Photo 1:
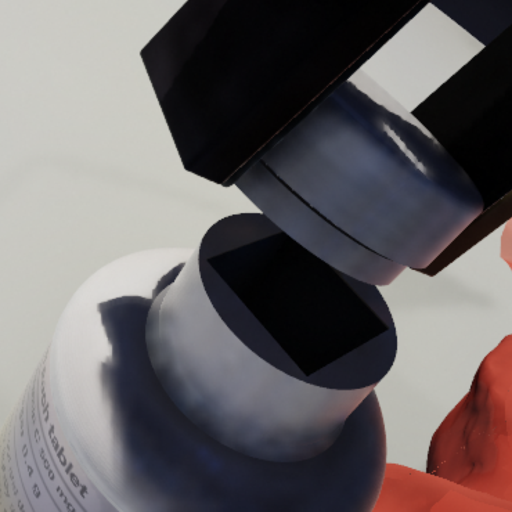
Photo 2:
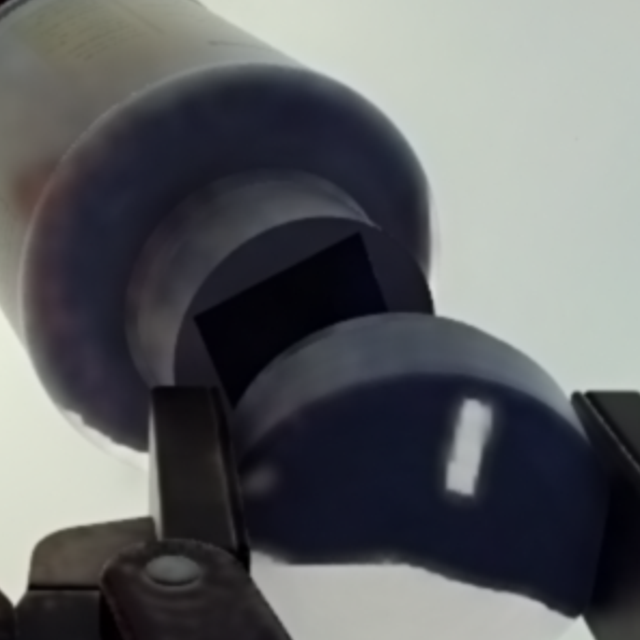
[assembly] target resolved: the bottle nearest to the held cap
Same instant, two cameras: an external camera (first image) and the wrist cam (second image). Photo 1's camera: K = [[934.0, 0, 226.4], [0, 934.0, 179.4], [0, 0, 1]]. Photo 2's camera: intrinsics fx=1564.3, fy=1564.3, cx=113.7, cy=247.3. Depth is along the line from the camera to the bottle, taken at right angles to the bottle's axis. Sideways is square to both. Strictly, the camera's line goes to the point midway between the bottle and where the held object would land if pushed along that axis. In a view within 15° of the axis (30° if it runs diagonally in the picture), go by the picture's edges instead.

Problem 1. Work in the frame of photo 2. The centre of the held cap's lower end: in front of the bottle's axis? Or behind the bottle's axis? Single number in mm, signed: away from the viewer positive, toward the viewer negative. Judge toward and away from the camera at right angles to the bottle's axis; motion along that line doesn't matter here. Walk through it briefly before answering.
Photo 2: leading end at (389, 459), bottle at (307, 350)
Photo 1: leading end at (294, 187), bottle at (300, 294)
Let g be the gap along the axis, d the offset away from photo 2's camera, and s the offset to the right in photo 2
s ≈ -2.0 mm
In photo 2 it looks 14.6 mm out along the axis: 0.55 g + 0.84 d + 0.01 s = 14.6
In photo 1 it looks 11.0 mm out along the axis: 0.81 g - 0.03 d - 0.59 s = 11.0
Solving: g = 12.5 mm, d = 9.2 mm
Answer: 9.2
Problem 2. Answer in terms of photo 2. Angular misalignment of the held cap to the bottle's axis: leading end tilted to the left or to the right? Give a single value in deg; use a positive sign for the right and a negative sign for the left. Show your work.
Leading end at (389, 459)
10 mm back along its center line: (404, 514)
If it were straight, that would be at (432, 503)
The difference has a component of 27.2 px to the left
At about 9.76 px/mm, that's 27.2 / 9.76 = 2.8 mm
Its tail end leans asin(2.8 / 10) = 16° that way, so its leading end points to the right
Answer: 16
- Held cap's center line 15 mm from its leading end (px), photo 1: (368, 105)
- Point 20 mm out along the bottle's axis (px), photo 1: (377, 195)
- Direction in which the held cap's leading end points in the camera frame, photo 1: [-0.63, 0.72, 0.30]
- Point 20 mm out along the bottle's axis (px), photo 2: (384, 426)
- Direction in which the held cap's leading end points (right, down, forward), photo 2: [0.01, -0.44, 0.90]
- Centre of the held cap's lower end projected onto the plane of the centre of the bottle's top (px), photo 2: (342, 411)
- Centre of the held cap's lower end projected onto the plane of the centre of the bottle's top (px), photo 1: (252, 248)
